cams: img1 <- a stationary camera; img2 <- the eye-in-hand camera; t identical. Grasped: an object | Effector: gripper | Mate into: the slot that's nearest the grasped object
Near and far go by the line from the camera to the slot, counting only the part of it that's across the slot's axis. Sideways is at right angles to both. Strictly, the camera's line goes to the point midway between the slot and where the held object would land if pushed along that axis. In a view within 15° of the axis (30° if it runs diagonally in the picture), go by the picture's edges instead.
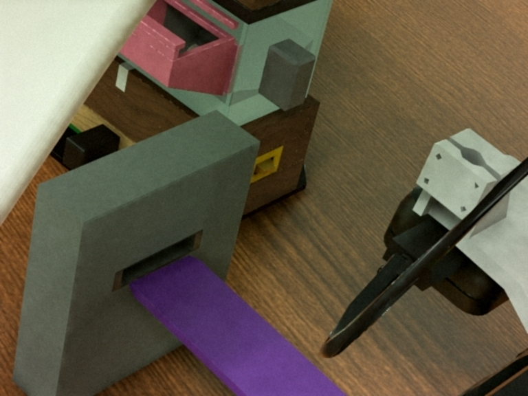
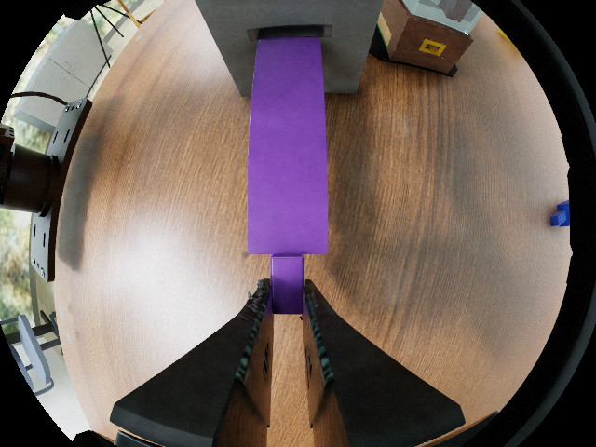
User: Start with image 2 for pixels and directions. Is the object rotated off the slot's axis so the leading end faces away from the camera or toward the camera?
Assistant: toward
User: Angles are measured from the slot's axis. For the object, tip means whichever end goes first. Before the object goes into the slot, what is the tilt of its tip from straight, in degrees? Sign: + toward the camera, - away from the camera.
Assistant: +5°
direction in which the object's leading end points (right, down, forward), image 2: [0.00, -1.00, -0.02]
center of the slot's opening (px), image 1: (158,259)
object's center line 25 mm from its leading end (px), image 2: (288,68)
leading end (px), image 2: (289,37)
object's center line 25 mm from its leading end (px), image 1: (203,311)
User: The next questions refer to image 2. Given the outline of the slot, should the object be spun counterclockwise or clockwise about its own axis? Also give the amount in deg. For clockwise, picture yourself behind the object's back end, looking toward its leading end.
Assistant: counterclockwise, 3°
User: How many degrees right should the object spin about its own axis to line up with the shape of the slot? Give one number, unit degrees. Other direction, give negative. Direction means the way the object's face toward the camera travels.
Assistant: -3
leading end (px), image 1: (159,269)
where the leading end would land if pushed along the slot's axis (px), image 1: (156,267)
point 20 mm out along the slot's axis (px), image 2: (288,52)
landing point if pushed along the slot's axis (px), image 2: (289,36)
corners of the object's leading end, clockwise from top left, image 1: (129,282), (189,253), (188,258), (127,286)
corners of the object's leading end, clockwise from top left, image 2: (259,38), (318,36), (318,39), (260,40)
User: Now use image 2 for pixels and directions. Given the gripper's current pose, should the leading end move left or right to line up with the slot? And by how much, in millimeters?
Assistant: 0 mm
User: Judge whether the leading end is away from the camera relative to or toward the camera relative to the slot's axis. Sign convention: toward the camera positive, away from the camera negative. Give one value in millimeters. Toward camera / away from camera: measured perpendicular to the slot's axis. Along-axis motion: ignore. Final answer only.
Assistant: -4
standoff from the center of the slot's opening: 2 mm
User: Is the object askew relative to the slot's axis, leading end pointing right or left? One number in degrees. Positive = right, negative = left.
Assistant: 0
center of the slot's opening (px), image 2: (289,31)
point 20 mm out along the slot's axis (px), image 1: (194,289)
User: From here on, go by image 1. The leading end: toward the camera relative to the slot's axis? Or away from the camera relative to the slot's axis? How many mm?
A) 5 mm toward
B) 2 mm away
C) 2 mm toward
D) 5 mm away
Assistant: B
